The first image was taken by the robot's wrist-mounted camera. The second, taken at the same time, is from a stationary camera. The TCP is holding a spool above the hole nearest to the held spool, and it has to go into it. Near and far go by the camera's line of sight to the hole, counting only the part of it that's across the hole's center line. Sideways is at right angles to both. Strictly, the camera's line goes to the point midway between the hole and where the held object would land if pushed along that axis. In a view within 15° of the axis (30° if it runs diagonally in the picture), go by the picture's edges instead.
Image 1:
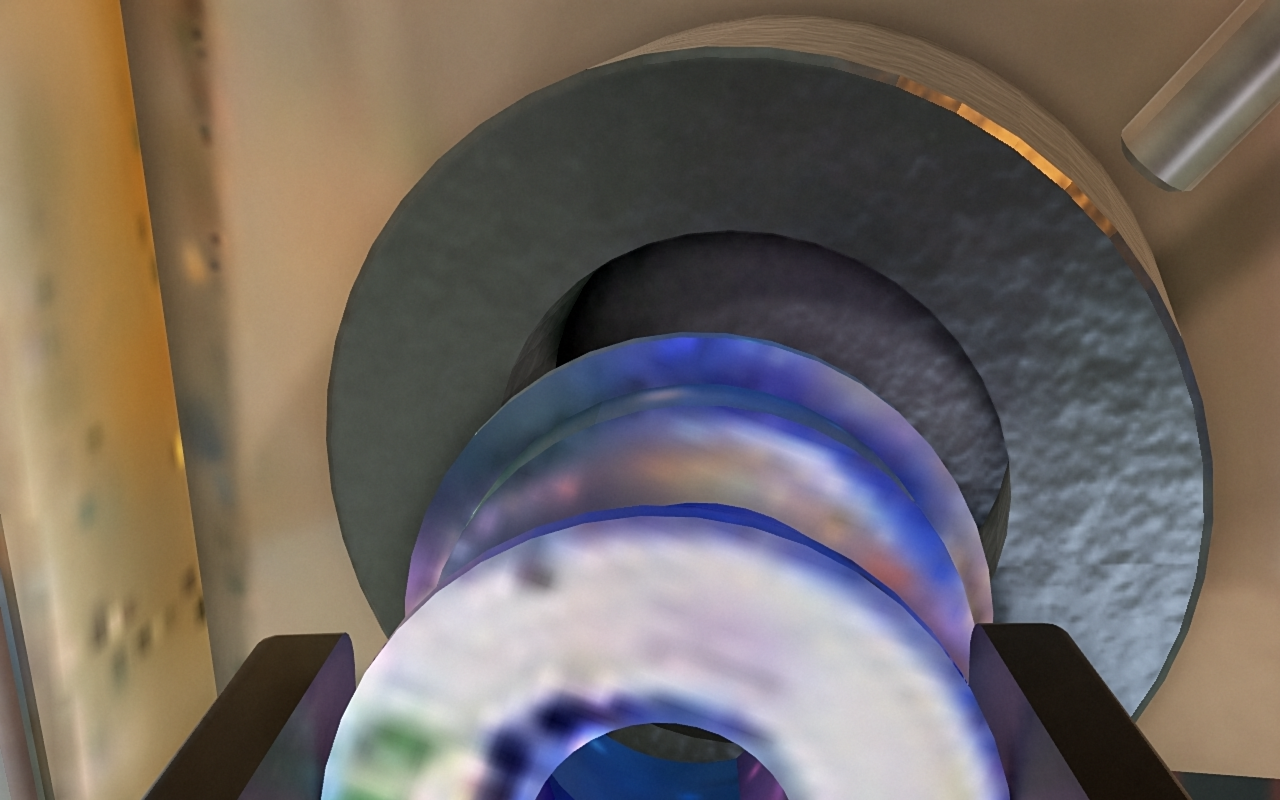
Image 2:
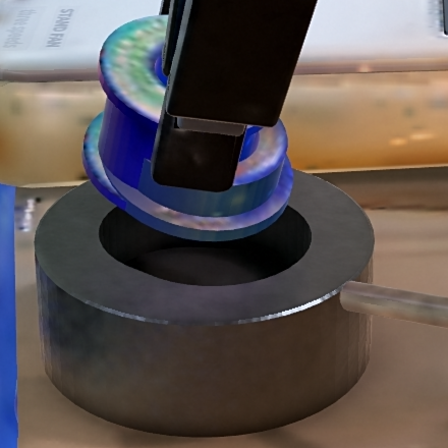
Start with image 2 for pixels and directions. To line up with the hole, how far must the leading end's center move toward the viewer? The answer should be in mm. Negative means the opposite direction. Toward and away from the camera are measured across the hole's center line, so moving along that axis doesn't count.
1

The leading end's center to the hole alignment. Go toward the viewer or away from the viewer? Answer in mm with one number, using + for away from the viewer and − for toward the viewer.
-1

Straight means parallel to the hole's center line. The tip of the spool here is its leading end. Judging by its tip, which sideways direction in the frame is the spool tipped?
Left

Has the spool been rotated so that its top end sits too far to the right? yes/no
yes

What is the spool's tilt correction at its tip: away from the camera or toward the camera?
The tip needs 13° toward the camera.

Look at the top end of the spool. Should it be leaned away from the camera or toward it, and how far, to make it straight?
Away from the camera, 13 degrees

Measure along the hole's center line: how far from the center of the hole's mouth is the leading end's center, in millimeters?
19 mm

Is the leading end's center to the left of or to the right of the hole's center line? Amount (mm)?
5 mm left

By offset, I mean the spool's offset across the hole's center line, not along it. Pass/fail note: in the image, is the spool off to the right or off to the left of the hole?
Off to the left

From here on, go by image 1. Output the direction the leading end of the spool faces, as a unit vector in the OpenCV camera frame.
[0.04, -0.14, 0.99]

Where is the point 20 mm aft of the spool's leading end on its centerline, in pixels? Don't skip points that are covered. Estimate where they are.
(683, 716)

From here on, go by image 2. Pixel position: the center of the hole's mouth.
(204, 233)

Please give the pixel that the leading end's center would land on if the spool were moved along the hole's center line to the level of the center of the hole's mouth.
(186, 232)

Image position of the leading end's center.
(185, 172)

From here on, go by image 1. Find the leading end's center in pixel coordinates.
(686, 637)

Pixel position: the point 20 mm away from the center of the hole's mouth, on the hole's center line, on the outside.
(690, 594)

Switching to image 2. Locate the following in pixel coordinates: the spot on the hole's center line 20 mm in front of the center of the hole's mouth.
(203, 171)

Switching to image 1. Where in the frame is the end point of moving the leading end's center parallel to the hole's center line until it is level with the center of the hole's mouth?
(726, 548)

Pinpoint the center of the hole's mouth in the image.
(732, 506)
